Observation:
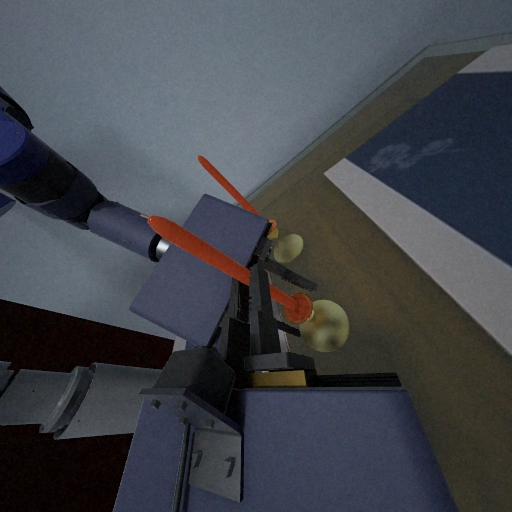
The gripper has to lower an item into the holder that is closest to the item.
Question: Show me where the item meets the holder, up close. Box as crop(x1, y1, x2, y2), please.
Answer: crop(240, 240, 340, 340)
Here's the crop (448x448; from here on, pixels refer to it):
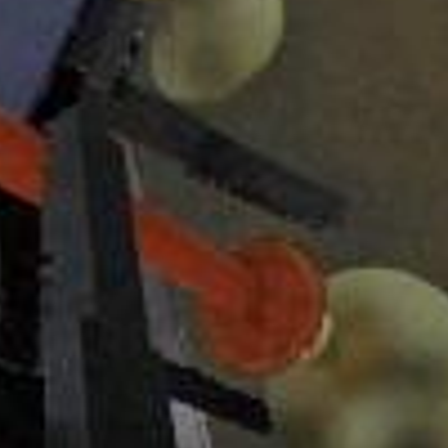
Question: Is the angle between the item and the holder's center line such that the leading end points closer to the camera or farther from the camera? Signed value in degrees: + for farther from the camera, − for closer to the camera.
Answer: 8
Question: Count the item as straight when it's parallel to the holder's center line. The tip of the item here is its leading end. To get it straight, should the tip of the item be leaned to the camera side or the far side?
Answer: Lean it 8° to the camera side.
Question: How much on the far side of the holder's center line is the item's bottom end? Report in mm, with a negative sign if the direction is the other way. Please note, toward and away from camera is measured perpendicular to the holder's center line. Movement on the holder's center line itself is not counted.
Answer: 8
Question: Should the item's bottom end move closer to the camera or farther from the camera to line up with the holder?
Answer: closer
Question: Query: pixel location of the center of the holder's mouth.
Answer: [257, 301]
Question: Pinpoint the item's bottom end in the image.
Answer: [229, 284]
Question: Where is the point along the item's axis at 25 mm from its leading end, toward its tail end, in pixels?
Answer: [183, 257]
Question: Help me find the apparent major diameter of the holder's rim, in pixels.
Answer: 126
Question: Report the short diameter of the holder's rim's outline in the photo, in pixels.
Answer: 110
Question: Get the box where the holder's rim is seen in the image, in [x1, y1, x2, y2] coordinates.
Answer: [203, 242, 316, 365]
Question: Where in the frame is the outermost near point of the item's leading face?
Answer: [247, 296]
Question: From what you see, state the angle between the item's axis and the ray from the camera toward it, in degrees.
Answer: 28
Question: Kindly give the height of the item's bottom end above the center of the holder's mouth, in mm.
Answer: 2
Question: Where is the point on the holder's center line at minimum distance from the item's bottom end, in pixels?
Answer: [253, 299]
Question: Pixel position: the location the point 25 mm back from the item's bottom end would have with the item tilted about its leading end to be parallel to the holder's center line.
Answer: [175, 248]
